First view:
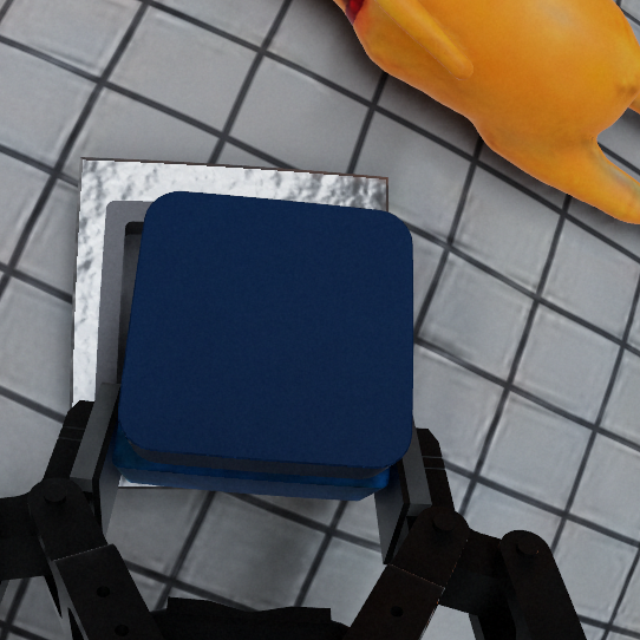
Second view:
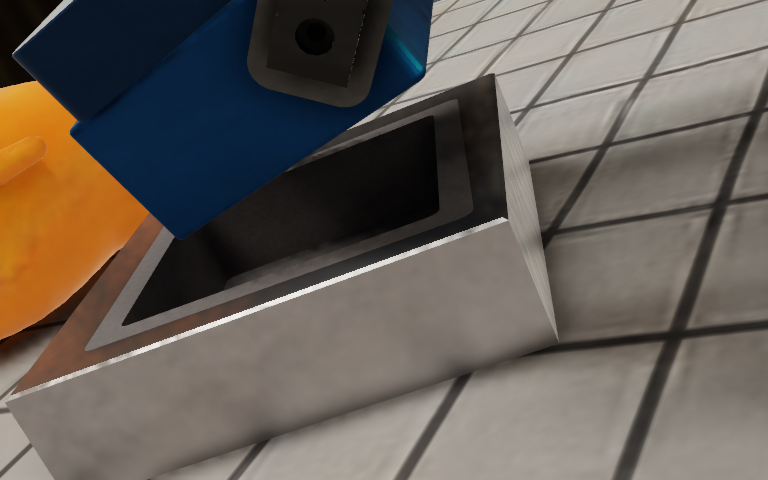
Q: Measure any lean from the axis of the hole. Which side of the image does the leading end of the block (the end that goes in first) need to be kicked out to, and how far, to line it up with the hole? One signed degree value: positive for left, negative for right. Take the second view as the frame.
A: 17°

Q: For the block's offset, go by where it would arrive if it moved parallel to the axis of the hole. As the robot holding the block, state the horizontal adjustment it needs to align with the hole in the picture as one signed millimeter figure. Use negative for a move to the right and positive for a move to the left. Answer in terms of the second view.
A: +16 mm

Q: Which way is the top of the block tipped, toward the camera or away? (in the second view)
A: toward

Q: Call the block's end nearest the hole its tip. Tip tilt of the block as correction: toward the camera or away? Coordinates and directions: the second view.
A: As correction, the tip should be tilted 3° toward the camera.

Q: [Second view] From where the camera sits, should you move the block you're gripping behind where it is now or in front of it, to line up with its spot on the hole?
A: In front

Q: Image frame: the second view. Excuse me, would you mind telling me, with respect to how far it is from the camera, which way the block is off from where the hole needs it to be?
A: Too far from the camera
